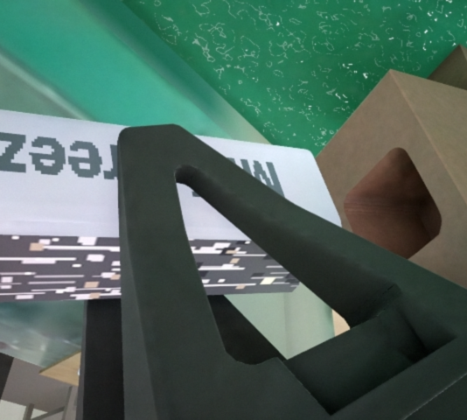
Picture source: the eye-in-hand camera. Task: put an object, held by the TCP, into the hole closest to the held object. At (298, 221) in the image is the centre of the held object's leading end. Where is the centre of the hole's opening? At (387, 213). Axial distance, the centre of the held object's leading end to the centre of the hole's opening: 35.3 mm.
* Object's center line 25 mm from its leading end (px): (215, 218)
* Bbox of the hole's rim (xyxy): [339, 139, 449, 283]
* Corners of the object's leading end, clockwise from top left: (307, 141), (348, 235), (289, 299), (260, 211)
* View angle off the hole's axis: 43°
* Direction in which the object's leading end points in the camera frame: [0.87, 0.05, 0.49]
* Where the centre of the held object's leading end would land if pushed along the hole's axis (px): (388, 225)
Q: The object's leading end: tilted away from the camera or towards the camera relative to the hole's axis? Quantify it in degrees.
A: 4° towards
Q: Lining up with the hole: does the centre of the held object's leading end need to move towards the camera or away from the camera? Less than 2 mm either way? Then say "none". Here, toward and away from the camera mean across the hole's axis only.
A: none
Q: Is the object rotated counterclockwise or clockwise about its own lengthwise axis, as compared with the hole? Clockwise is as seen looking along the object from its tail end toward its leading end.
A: Counterclockwise
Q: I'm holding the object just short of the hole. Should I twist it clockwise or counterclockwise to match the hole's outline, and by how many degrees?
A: Clockwise, 3 degrees.
